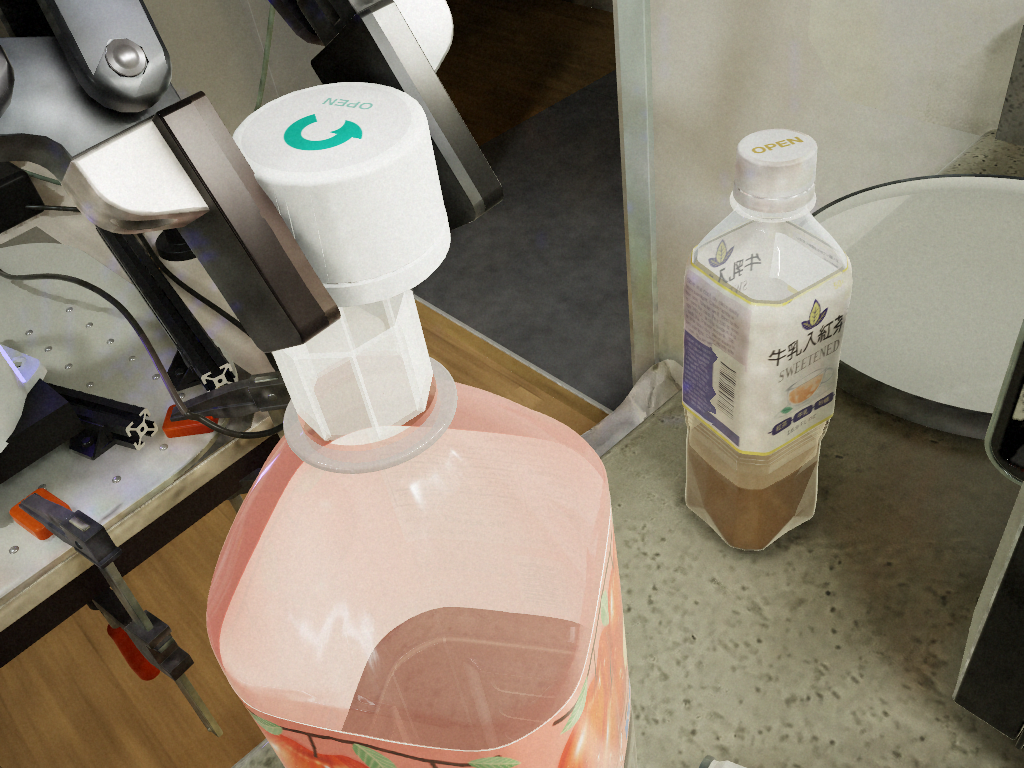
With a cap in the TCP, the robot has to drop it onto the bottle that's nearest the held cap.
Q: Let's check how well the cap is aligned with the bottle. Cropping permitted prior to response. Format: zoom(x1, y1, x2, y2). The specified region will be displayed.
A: zoom(140, 30, 560, 450)
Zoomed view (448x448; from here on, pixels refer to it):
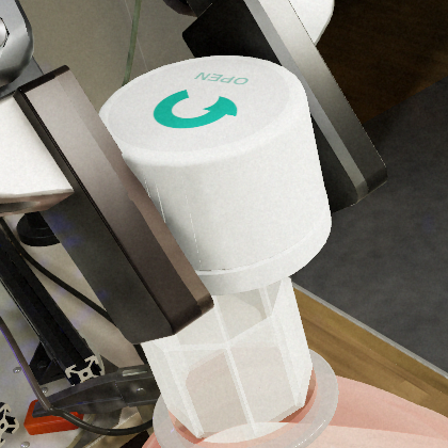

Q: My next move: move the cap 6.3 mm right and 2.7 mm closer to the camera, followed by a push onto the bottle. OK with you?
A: Not yet. That move goes the wrong way. Swing the cap's upper end 4° farther from the camera, pivoting on its leading end. Move the cap 6.3 mm left and 2.7 mm closer to the camera. Then push it straight on.
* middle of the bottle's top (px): [211, 300]
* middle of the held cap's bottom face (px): [232, 232]
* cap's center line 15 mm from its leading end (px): [211, 151]
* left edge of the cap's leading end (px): [134, 258]
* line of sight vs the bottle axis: 55°
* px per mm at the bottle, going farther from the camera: 3.5
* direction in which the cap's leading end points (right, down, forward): [0.09, 0.70, 0.71]
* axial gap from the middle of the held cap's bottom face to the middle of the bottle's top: 9.6 mm
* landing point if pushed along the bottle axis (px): [246, 281]
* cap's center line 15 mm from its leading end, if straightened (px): [209, 148]
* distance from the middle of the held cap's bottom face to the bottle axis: 6.9 mm
